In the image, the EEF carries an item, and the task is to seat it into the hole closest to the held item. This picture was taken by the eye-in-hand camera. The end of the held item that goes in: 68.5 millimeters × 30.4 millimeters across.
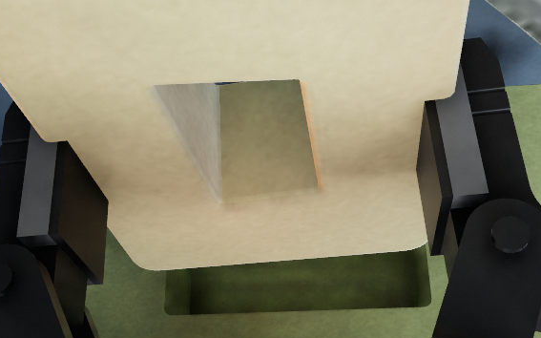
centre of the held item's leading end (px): [277, 204]
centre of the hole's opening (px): [294, 254]
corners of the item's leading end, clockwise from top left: [150, 162], [401, 139], [420, 251], [147, 273]
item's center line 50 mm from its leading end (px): [256, 82]
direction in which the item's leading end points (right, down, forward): [0.11, 0.46, 0.88]
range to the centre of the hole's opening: 19.8 cm
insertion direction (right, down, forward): [0.12, 0.46, 0.88]
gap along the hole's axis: 24.6 mm
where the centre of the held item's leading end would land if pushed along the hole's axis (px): [286, 245]
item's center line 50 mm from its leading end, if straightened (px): [252, 82]
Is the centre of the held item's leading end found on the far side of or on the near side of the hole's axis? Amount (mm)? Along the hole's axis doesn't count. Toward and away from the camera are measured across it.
far side, 3.2 mm
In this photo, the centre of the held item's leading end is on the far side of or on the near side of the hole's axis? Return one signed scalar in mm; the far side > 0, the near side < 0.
3.2
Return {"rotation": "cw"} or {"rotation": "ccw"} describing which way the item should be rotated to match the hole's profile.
{"rotation": "cw"}
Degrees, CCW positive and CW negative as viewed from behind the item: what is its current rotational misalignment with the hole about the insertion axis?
3°
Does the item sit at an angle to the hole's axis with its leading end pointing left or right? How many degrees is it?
left, 1 degree
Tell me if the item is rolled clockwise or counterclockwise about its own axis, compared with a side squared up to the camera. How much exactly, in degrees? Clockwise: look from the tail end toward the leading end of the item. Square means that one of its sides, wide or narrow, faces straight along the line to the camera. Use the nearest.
clockwise, 5 degrees
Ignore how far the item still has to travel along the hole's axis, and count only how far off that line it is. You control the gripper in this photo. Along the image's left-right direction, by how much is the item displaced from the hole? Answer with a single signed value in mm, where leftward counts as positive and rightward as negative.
+1.6 mm
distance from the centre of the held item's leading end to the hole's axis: 3.6 mm
